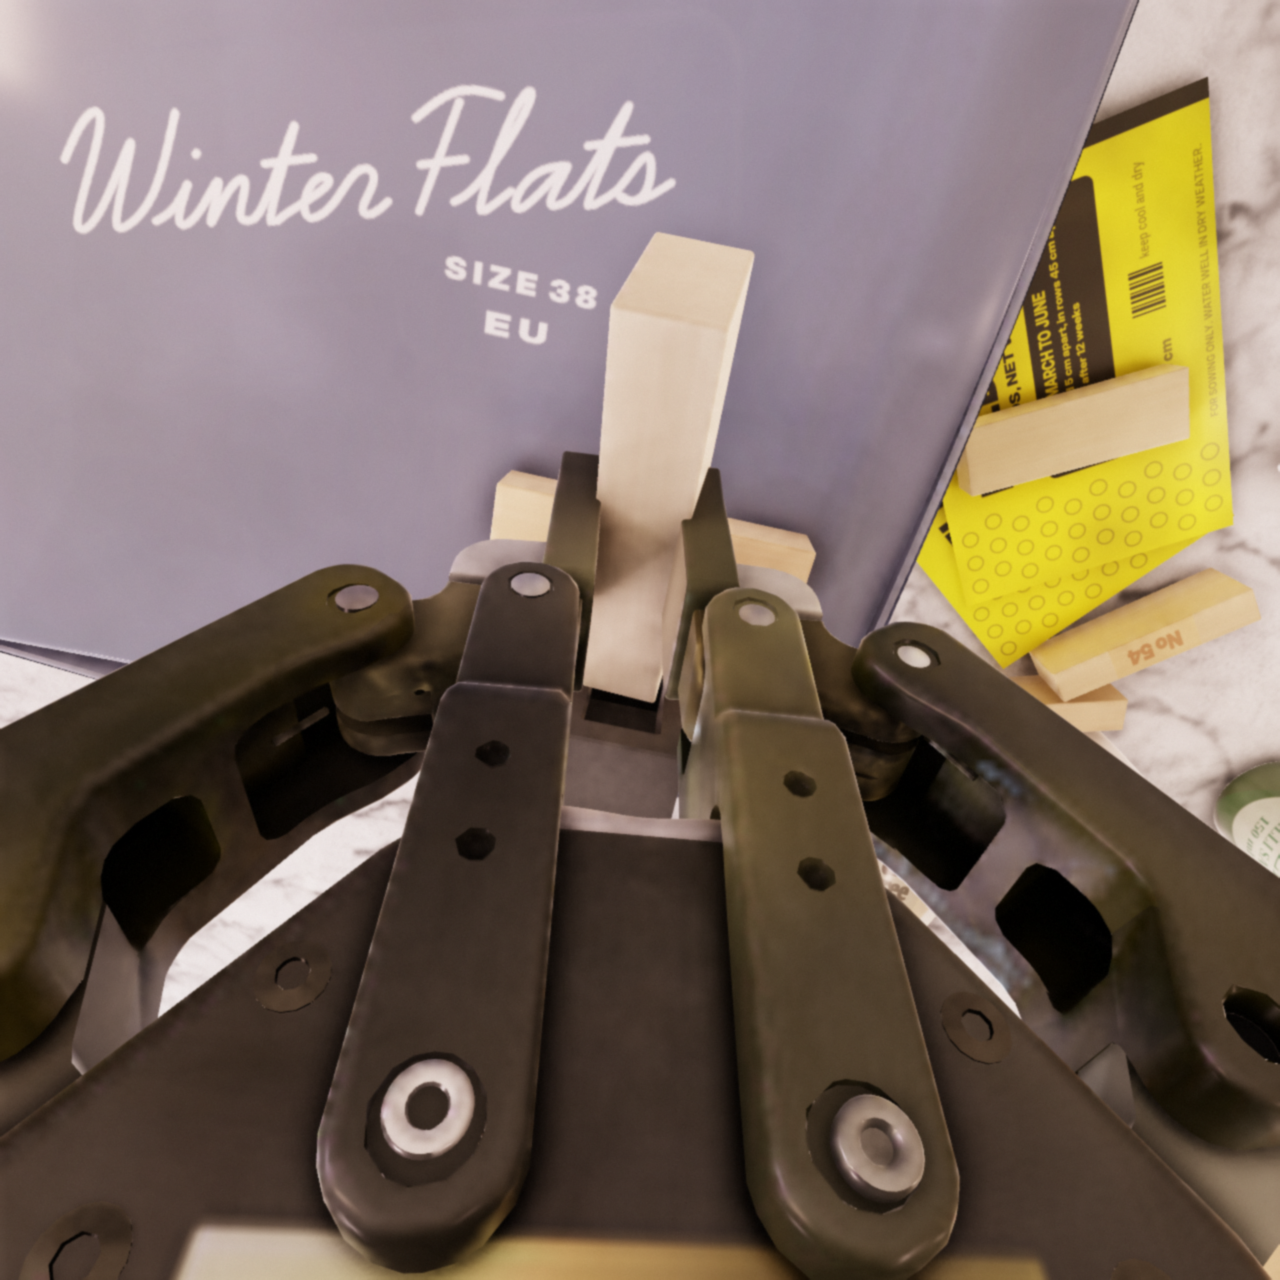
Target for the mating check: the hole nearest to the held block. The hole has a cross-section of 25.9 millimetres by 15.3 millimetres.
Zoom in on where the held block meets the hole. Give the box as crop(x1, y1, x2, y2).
crop(260, 220, 1010, 970)
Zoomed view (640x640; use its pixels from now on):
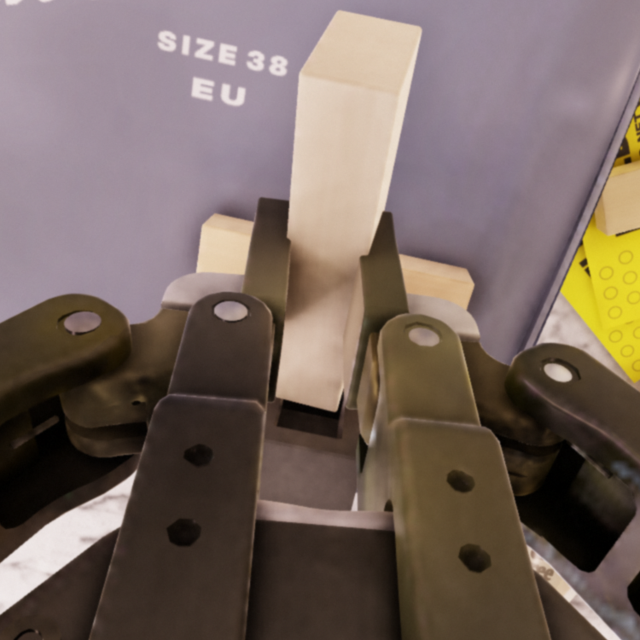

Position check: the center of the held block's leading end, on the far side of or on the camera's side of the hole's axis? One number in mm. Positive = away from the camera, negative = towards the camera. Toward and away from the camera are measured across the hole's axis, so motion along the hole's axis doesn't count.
6.1

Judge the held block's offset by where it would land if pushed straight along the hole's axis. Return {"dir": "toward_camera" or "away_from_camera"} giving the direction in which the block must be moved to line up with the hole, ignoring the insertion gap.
{"dir": "toward_camera"}

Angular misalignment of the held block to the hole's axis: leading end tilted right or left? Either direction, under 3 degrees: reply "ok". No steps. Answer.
ok

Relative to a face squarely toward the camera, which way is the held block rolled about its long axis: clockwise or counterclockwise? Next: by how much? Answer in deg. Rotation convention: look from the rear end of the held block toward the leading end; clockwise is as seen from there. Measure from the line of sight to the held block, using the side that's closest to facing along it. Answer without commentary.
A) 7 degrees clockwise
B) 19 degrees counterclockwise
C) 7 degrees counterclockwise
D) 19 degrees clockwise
A

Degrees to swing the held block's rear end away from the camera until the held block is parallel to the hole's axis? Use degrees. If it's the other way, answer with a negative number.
23

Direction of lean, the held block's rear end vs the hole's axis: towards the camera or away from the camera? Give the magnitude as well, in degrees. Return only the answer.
towards, 23 degrees

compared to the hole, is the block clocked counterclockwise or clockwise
clockwise

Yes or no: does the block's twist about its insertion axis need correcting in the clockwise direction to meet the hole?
No

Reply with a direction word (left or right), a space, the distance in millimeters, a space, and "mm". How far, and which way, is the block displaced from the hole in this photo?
left 0.6 mm

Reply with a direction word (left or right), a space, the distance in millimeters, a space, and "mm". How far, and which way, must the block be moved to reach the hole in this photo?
right 0.6 mm

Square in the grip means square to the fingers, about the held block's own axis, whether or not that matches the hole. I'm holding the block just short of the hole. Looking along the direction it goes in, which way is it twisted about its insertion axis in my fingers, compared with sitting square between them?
Clockwise

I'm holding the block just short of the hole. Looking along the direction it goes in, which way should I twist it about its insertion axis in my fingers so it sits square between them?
Counterclockwise
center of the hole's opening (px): [312, 404]
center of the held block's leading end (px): [318, 365]
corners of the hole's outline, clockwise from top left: [288, 373], [346, 385], [341, 439], [273, 425]
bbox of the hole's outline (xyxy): [273, 373, 346, 439]
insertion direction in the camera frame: [-0.19, 0.89, 0.42]
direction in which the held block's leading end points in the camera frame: [-0.10, 0.66, 0.75]
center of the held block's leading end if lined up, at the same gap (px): [318, 377]
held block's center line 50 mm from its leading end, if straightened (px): [362, 154]
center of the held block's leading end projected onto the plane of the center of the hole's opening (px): [312, 391]
